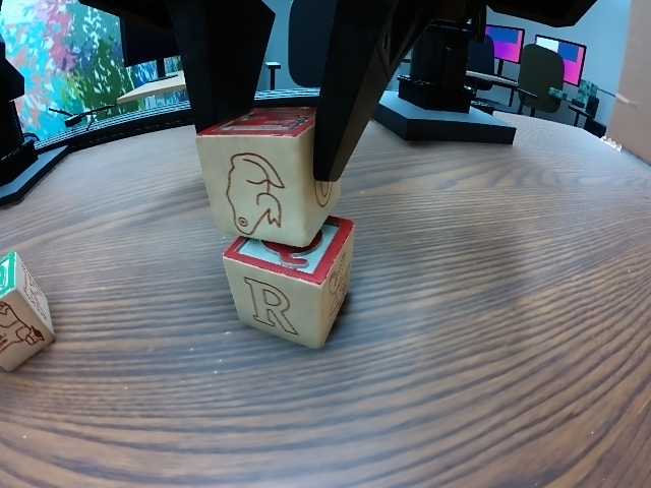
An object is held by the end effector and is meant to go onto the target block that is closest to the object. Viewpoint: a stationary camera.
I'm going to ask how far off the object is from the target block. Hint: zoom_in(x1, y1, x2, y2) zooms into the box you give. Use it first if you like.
zoom_in(150, 70, 430, 350)
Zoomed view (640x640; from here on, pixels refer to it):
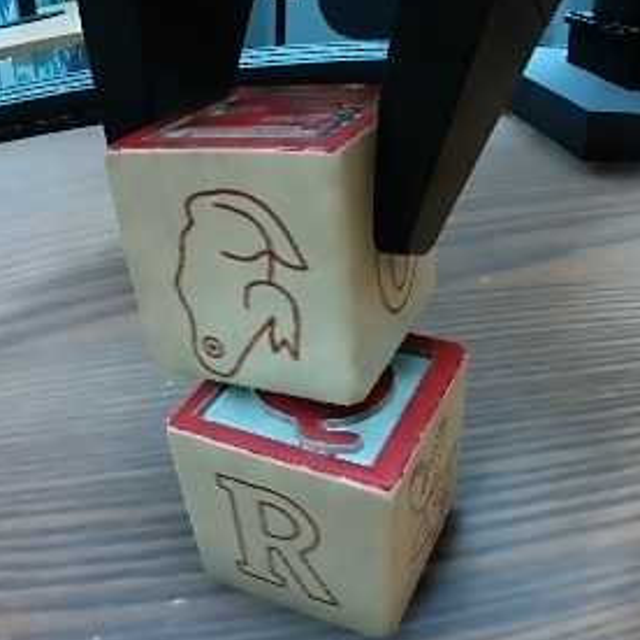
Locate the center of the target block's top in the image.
[324, 381]
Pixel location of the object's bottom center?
[300, 326]
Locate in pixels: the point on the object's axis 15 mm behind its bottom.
[287, 224]
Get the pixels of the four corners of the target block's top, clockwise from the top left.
[276, 302], [472, 343], [394, 495], [157, 424]
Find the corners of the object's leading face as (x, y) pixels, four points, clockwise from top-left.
[151, 370], [260, 267], [437, 289], [359, 411]
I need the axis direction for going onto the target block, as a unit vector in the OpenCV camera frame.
[-0.02, 0.78, 0.62]
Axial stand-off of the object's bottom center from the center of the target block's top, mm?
1.4 mm
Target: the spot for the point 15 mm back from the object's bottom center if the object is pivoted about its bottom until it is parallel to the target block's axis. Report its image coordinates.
[294, 225]
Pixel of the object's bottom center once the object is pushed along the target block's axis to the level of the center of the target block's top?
[301, 335]
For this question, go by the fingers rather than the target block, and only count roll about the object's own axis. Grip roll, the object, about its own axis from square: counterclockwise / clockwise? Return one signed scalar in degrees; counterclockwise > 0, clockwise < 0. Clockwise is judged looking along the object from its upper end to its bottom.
-1
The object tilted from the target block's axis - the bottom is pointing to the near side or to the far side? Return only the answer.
Near side
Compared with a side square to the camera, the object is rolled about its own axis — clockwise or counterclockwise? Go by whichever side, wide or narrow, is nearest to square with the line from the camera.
Clockwise
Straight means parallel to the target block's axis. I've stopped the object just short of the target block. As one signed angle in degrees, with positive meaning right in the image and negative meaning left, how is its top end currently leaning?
-3°
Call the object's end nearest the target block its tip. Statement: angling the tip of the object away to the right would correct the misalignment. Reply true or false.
false
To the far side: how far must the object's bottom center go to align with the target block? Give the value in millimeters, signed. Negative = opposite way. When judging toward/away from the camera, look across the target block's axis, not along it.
-10.9
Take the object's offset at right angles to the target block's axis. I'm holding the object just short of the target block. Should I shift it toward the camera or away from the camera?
I should shift it toward the camera.
